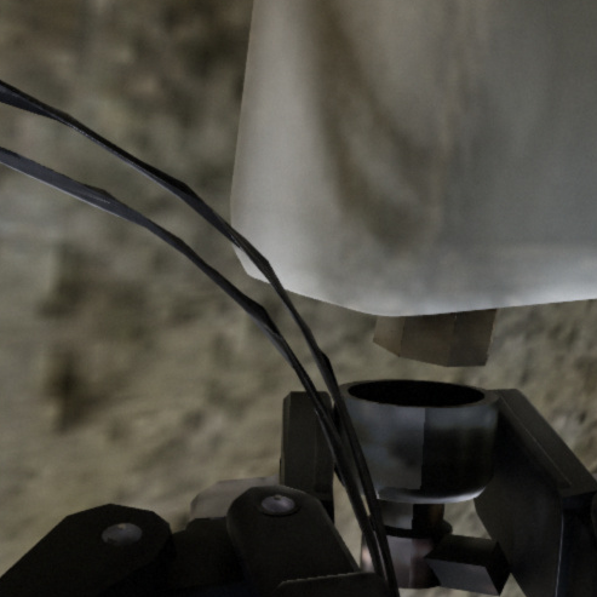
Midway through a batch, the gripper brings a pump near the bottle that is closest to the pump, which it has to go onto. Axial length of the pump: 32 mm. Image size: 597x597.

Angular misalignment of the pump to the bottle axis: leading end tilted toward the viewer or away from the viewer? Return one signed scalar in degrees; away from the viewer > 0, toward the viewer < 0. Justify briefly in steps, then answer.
Leading end at [415, 389]
30 mm back along its center line: [403, 570]
If it were straight, that would be at [384, 560]
The difference has a component of 7.8 px toward the viewer
At about 2.85 px/mm, that's 7.8 / 2.85 = 2.7 mm
Its tail end leans asin(2.7 / 30) = 5° that way, so its leading end points away from the viewer
=> 5
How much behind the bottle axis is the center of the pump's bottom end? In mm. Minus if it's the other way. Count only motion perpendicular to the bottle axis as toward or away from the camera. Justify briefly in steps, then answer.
Leading end at [415, 389], bottle at [431, 348]
Gap along the axis ≈ 3.9 mm
Pushed straight on, it lands at [420, 365]
Its miss has a component of 19.2 px toward the viewer
Scale that way ≈ 1.65 px/mm
Offset = 19.2 / 1.65 = 11.6 mm
=> -11.6
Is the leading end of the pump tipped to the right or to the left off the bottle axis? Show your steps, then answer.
Leading end at [415, 389]
30 mm back along its center line: [403, 570]
If it were straight, that would be at [384, 560]
The difference has a component of 21.1 px to the right
At about 6.24 px/mm, that's 21.1 / 6.24 = 3.4 mm
Its tail end leans asin(3.4 / 30) = 7° that way, so its leading end points to the left
=> Left
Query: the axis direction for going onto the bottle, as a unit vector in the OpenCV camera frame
[0.13, -0.95, -0.27]
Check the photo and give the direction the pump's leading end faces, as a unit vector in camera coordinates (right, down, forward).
[0.04, -0.99, -0.16]
